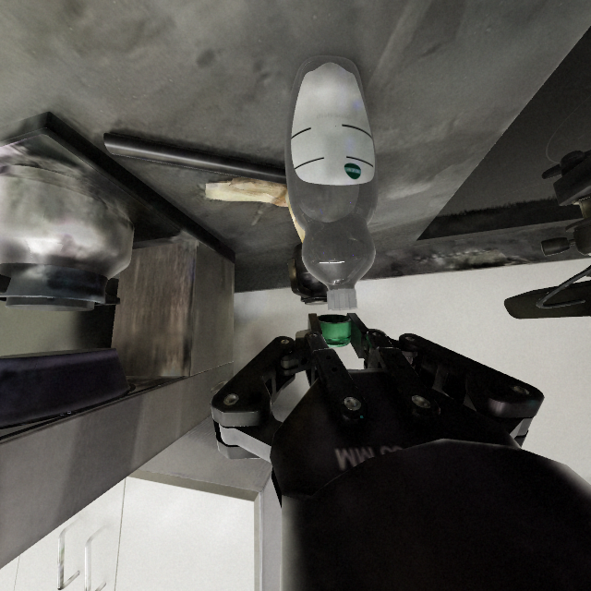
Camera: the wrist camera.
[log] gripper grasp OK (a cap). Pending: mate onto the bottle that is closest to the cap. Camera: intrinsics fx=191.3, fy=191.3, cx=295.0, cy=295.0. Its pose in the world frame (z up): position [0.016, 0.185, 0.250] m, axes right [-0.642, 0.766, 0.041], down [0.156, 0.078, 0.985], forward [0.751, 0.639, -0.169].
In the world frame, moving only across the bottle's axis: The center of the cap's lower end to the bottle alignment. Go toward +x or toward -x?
-x

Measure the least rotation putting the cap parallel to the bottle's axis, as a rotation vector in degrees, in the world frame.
[11, -14, 0]

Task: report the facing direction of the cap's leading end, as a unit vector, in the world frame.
[-0.24, -0.19, -0.95]

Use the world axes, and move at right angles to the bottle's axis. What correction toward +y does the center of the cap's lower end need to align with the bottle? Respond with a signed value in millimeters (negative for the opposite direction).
5.5

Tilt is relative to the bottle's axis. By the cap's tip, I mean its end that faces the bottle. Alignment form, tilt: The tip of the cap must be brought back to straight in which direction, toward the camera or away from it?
The tip must be brought back 17° away from the camera.

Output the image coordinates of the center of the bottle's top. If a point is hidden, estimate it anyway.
(342, 309)

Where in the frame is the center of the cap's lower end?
(332, 318)

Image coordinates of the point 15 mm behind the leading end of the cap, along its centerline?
(332, 335)

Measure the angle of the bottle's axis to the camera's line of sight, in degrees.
85 deg

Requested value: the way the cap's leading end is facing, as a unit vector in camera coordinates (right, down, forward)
[-0.03, -0.99, -0.14]

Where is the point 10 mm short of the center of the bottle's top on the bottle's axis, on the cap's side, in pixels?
(343, 321)

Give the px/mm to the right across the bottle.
1.2

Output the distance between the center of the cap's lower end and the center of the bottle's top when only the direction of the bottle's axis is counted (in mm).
6.9 mm

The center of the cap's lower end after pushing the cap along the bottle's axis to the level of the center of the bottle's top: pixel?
(332, 310)

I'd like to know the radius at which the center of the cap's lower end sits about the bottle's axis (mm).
8.9 mm

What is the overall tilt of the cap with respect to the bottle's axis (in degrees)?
18 deg
